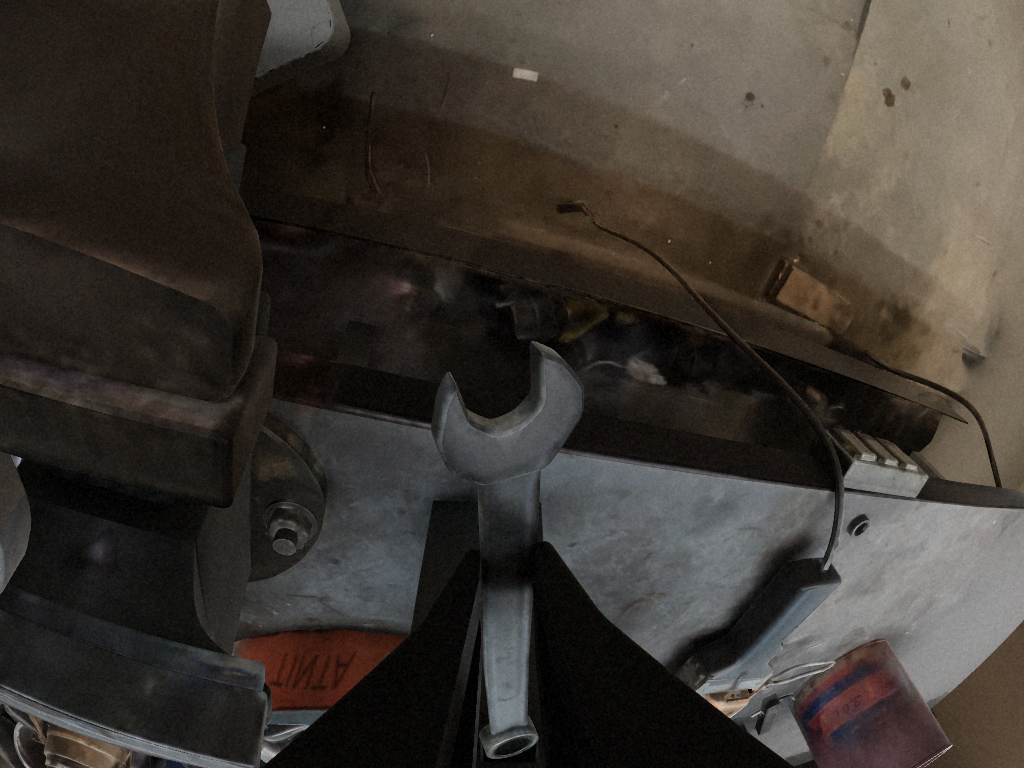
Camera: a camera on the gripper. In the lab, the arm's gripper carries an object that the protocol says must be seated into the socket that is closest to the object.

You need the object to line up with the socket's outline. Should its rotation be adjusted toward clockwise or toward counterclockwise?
It should be adjusted toward clockwise.

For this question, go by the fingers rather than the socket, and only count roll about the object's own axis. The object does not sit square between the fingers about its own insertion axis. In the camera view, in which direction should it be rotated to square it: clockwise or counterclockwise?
Clockwise
